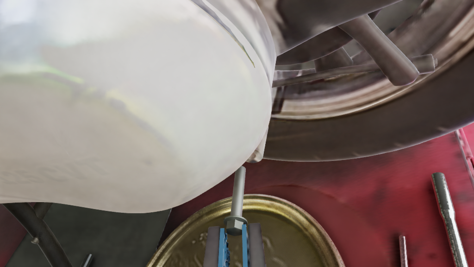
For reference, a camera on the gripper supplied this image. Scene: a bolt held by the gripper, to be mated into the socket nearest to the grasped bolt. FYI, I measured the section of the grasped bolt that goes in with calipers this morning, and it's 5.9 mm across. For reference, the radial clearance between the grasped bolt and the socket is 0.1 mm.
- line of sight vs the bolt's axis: 52°
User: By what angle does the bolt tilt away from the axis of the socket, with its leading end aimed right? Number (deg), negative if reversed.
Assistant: -5
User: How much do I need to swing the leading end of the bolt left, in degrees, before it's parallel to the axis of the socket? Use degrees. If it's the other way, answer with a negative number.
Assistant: -5
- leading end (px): (240, 168)
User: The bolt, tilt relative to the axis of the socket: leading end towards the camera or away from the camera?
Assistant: away
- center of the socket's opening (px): (250, 155)
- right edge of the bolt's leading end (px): (245, 168)
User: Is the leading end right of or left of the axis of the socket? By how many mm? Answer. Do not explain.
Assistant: left, 4.0 mm
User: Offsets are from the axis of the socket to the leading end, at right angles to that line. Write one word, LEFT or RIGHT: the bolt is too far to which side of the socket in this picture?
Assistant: LEFT
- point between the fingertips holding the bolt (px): (236, 239)
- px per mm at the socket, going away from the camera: 1.0
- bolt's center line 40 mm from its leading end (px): (234, 232)
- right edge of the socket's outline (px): (255, 156)
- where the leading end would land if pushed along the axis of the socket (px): (244, 152)
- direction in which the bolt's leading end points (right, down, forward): [0.08, -0.71, 0.70]
